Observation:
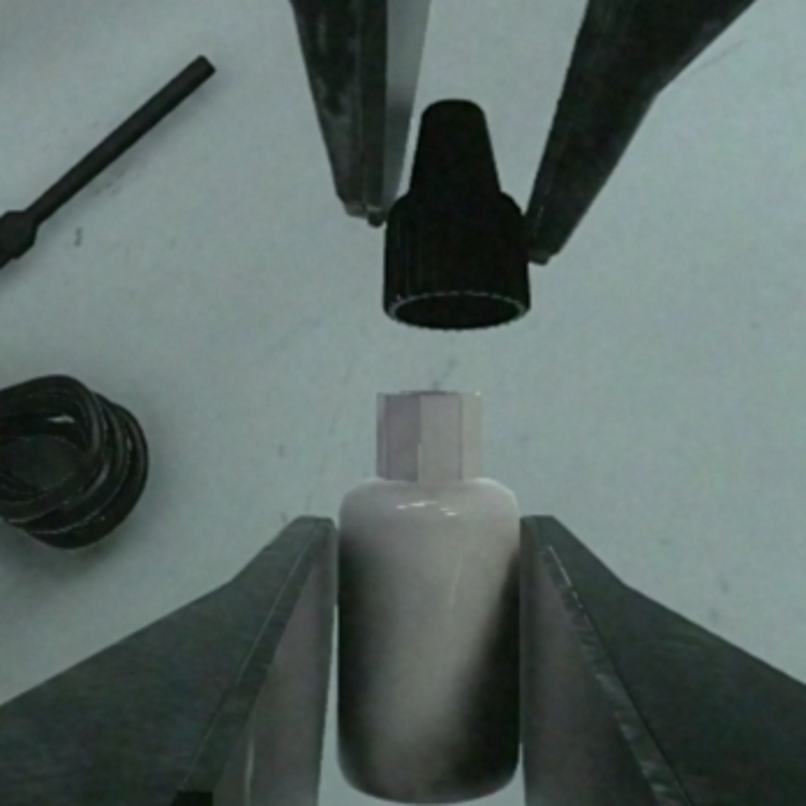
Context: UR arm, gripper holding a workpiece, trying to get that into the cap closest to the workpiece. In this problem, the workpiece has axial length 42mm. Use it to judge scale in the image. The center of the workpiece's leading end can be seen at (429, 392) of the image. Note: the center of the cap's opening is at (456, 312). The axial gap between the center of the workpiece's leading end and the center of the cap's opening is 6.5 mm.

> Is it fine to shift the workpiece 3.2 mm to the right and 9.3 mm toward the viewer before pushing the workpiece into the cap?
Not yet. Tilt the workpiece's tail end 15° toward the viewer, pivoting on its leading end. Then make that move, and guide it straight in.
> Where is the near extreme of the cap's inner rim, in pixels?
(457, 293)
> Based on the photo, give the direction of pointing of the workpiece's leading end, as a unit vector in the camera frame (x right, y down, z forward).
[0.00, -1.00, 0.09]
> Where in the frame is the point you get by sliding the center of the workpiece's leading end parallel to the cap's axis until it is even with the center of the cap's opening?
(428, 336)
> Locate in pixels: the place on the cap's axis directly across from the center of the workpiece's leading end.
(457, 372)
